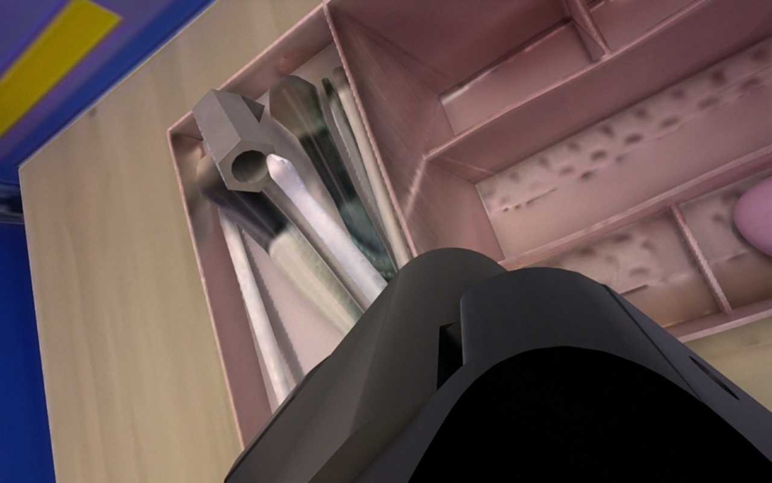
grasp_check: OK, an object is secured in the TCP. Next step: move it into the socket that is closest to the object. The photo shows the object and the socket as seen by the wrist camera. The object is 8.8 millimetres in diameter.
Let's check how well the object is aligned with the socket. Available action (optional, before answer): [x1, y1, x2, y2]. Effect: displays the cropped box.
[200, 90, 320, 210]
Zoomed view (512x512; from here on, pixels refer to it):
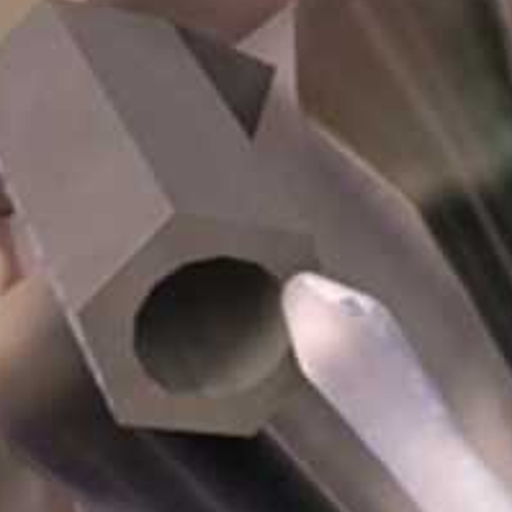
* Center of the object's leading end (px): [302, 291]
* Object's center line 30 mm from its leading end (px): [469, 500]
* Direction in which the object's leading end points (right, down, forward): [-0.57, -0.64, 0.52]
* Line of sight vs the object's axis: 42.6 deg
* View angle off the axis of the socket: 33.2 deg
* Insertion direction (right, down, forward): [-0.47, -0.60, 0.65]
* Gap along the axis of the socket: 0.32 cm
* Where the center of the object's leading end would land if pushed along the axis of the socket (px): [291, 274]
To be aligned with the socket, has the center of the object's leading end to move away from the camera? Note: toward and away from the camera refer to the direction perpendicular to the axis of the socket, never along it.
Yes
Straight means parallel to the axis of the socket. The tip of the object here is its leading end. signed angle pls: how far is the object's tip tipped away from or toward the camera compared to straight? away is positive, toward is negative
-8.9°
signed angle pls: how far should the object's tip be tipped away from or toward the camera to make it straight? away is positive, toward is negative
+8.9°
